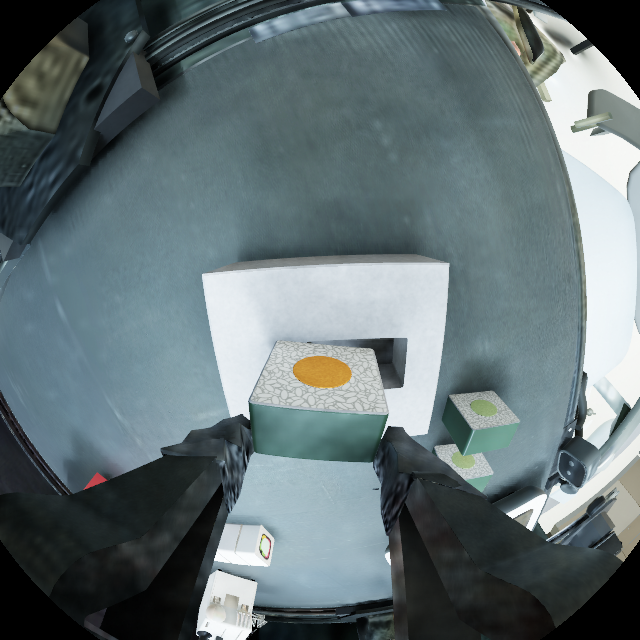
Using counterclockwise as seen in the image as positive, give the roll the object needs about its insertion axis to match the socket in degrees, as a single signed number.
7
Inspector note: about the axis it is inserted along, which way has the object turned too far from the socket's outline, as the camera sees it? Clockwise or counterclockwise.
clockwise
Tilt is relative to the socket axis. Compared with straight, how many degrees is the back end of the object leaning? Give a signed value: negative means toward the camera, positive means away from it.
+4°
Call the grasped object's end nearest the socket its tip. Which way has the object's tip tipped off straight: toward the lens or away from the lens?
Toward the lens, by 4°.
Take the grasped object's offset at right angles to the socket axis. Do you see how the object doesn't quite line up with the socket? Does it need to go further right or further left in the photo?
It needs to go further right.
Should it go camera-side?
No.
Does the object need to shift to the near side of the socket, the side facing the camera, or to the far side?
far
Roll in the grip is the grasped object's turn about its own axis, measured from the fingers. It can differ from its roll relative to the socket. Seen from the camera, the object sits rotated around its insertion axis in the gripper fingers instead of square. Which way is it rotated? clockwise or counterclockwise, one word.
counterclockwise
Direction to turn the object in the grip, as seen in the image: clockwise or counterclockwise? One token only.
clockwise
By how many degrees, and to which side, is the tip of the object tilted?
2° to the right
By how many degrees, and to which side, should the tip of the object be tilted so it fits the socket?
2° to the left
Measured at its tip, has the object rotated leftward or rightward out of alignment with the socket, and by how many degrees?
Rightward, 2°
